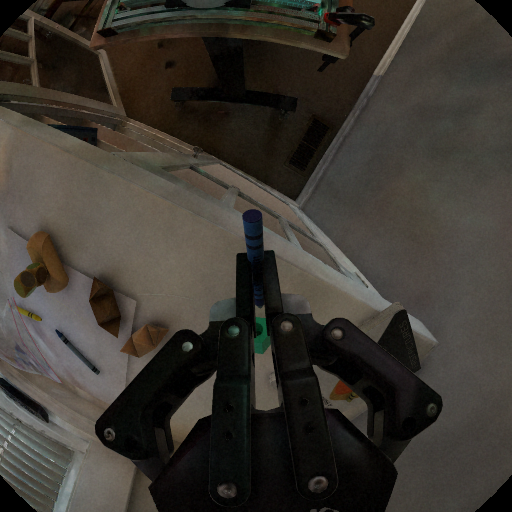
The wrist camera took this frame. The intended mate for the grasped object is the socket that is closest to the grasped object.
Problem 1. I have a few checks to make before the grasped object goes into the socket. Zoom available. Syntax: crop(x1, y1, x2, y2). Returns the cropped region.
crop(210, 280, 310, 380)
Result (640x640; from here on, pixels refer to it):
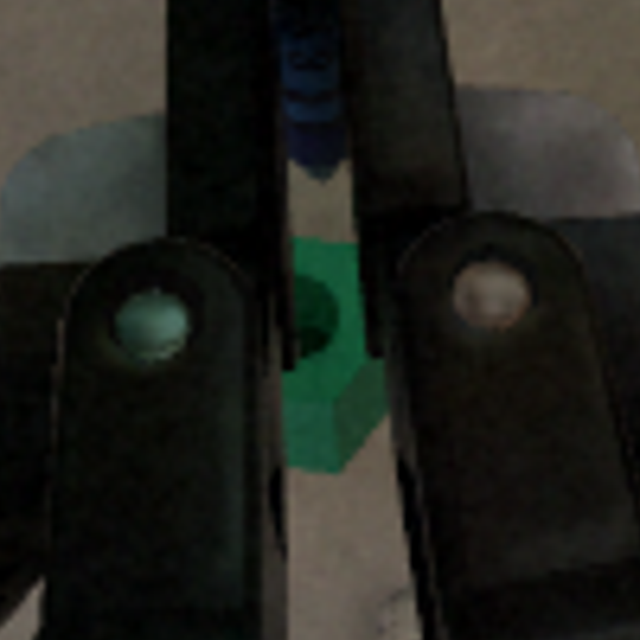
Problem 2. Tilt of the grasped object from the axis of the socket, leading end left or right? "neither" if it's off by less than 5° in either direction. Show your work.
Leading end at [321, 173]
30 mm back along its center line: [309, 39]
If it were straight, that would be at [312, 46]
The difference has a component of 1.9 px left
At about 10.95 px/mm, that's 1.9 / 10.95 = 0.2 mm
Its back end leans asin(0.2 / 30) = 0° that way
Final answer: neither
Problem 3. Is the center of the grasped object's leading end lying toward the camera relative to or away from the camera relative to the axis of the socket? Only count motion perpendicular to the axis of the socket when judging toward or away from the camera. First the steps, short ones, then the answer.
Leading end at [321, 173], socket at [294, 316]
Gap along the axis ≈ 24.5 mm
Pushed straight in, it lands at [326, 248]
Its miss has a component of 63.9 px away from the camera
Scale that way ≈ 7.64 px/mm
Offset = 63.9 / 7.64 = 8.4 mm
Final answer: away
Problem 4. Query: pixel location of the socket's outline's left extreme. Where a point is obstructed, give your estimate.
[249, 320]
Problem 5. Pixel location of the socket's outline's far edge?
[290, 274]
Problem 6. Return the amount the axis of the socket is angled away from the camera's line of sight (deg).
17
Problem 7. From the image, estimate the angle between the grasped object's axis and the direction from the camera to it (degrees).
24
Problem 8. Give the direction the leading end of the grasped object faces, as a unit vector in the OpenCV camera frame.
[0.05, 0.60, 0.80]
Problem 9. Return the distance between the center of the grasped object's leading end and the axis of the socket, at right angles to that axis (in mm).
9.6
